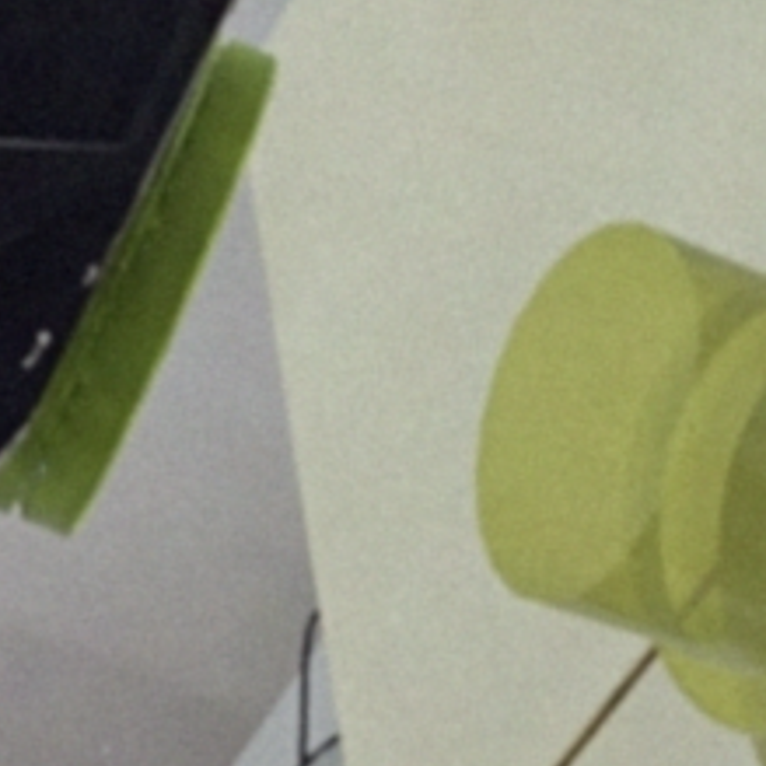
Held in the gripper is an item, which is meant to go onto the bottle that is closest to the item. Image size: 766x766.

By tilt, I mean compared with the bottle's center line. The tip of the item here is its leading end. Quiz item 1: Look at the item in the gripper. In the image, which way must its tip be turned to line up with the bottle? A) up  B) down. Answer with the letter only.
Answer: A

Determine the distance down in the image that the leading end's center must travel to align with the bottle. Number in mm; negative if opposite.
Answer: -1.7

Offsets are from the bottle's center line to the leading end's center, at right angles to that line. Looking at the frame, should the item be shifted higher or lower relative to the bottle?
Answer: Higher

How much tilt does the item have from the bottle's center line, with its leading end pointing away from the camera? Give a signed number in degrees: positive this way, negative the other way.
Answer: -14.6

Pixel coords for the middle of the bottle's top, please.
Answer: (578, 404)

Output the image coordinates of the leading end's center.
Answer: (179, 291)

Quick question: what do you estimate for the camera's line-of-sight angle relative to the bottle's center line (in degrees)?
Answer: 59.6°

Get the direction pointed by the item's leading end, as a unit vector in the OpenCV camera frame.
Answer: [0.91, 0.41, 0.05]

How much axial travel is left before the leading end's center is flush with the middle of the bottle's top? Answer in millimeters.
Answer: 27.1 mm

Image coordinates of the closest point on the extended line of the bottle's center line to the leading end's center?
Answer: (190, 263)

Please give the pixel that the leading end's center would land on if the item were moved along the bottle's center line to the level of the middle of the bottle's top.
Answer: (569, 430)

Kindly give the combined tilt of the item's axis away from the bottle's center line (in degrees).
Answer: 15.0°

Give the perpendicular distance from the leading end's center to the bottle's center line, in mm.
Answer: 1.7 mm
